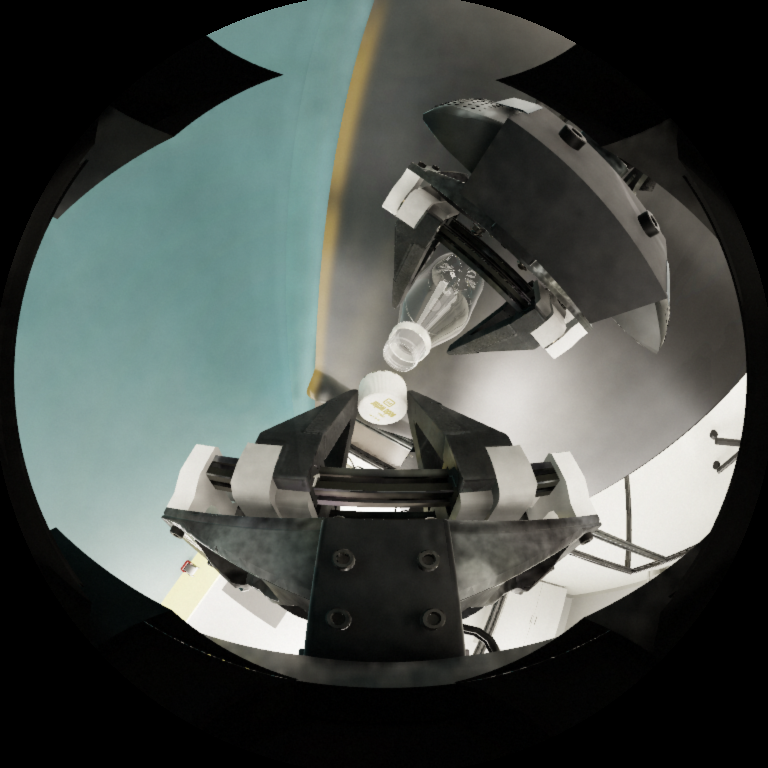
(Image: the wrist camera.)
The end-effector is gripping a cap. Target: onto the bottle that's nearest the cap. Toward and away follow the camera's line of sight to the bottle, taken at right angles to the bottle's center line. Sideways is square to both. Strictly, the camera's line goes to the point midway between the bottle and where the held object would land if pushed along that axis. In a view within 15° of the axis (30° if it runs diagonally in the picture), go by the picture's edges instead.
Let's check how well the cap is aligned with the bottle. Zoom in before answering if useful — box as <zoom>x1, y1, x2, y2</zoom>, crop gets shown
<zoom>310, 320, 430, 440</zoom>
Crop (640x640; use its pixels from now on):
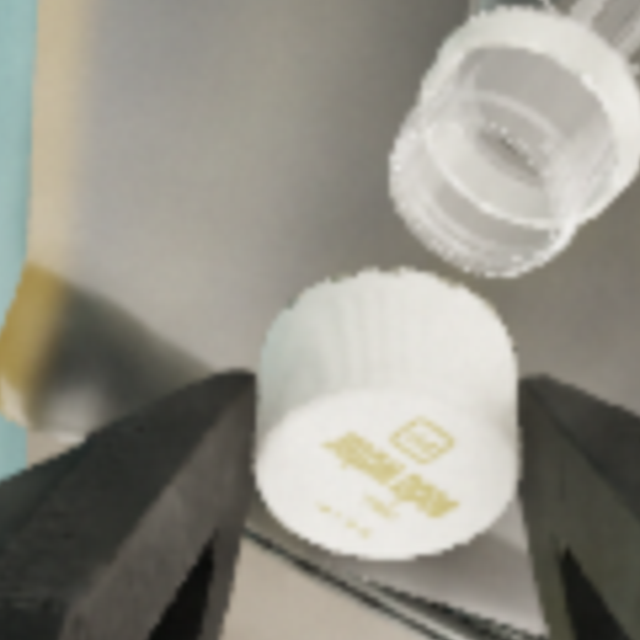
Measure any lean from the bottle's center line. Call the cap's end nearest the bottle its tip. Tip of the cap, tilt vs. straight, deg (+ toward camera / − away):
-12°
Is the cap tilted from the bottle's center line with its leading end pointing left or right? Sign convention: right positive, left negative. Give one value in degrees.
-23
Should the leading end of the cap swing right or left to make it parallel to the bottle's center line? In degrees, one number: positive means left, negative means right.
-23
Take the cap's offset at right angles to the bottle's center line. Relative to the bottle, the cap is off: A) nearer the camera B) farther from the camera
B
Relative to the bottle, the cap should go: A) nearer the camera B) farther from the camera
A
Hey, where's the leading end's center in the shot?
(387, 365)
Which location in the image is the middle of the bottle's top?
(473, 199)
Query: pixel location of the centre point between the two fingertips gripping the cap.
(387, 385)
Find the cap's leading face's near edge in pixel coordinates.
(440, 274)
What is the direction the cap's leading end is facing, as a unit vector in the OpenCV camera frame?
[0.00, -0.68, 0.73]
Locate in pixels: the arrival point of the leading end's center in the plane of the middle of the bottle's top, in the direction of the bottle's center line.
(471, 246)
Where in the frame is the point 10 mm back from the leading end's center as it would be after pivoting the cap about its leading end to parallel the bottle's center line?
(349, 419)
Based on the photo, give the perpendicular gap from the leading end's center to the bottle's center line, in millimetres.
7.8
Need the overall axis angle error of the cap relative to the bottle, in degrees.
26
